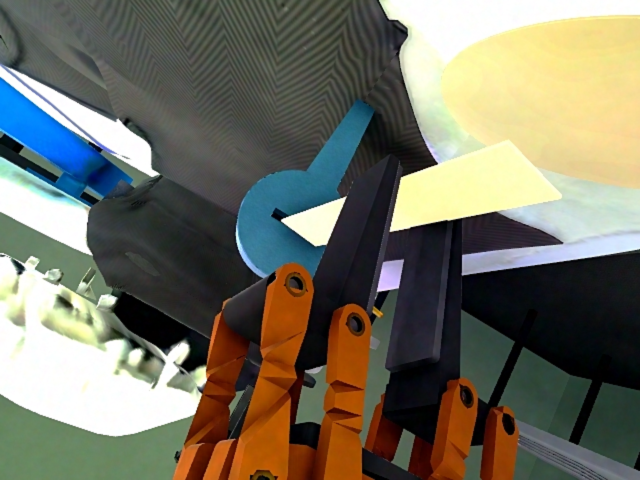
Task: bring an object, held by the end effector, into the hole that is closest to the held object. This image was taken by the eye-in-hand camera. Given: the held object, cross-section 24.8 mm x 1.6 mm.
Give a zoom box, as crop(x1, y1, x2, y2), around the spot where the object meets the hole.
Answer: crop(250, 170, 360, 280)
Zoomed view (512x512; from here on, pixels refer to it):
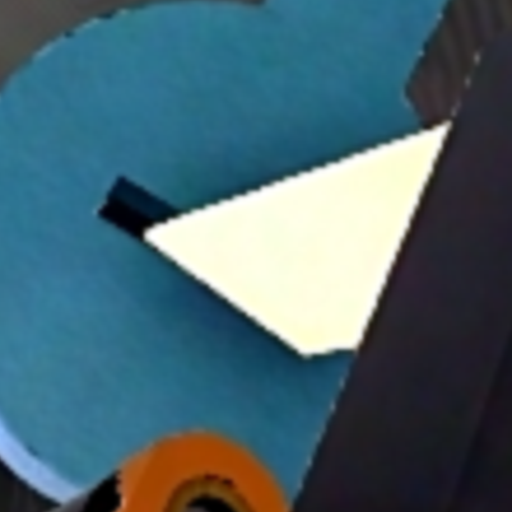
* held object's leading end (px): (228, 293)
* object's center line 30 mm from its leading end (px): (353, 259)
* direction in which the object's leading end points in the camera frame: [-0.48, 0.10, 0.87]
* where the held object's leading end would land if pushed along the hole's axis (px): (223, 297)
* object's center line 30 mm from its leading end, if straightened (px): (273, 254)
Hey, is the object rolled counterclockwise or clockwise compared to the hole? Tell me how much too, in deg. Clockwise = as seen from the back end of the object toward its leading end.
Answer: clockwise, 1 deg
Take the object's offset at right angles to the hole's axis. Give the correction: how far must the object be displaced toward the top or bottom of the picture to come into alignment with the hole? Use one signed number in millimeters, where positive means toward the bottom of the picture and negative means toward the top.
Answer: -4.9 mm
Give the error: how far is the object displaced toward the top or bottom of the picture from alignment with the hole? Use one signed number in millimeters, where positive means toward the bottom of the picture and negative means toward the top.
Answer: +4.9 mm
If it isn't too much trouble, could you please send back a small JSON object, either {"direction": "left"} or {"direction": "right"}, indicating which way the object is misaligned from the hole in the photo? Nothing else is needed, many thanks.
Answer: {"direction": "right"}
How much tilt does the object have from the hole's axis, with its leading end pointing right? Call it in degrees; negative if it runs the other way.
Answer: -17
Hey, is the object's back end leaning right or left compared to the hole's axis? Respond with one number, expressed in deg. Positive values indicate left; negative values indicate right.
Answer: -17
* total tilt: 17 deg
